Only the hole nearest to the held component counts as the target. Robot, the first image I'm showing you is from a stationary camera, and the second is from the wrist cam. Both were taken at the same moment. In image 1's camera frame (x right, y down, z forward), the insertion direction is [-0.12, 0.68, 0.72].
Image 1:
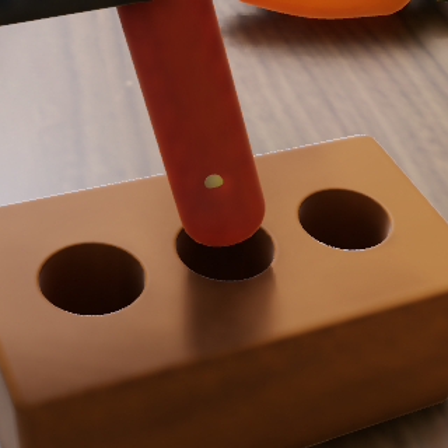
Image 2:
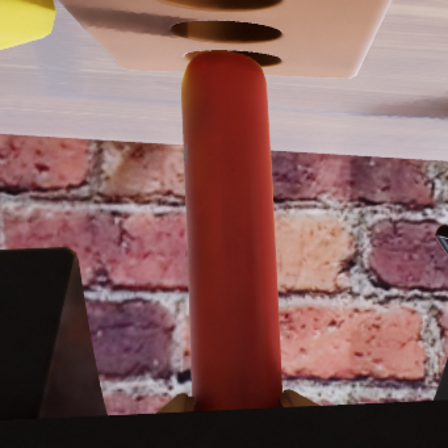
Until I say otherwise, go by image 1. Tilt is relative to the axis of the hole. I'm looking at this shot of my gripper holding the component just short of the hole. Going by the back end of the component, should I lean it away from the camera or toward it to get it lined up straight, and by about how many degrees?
Away from the camera, 6°
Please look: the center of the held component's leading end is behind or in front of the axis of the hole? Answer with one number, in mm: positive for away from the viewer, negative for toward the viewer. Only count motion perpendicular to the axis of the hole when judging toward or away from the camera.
-0.3
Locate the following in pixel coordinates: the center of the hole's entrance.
(225, 246)
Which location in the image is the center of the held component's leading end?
(228, 229)
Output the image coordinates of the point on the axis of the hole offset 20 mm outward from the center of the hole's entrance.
(232, 167)
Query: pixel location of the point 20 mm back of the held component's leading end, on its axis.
(206, 154)
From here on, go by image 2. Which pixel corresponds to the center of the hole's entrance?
(225, 32)
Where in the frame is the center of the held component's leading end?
(222, 58)
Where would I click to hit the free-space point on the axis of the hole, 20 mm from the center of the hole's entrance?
(220, 144)
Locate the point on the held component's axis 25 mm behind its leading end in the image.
(217, 194)
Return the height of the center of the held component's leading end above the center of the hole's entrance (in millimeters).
4.8
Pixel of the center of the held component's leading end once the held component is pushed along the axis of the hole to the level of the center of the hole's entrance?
(223, 31)
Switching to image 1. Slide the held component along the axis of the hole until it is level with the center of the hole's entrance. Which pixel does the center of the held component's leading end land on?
(226, 247)
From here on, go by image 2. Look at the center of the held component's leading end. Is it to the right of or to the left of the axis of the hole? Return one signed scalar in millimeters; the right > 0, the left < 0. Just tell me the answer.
-0.4
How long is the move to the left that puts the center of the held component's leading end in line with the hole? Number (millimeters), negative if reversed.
-0.4
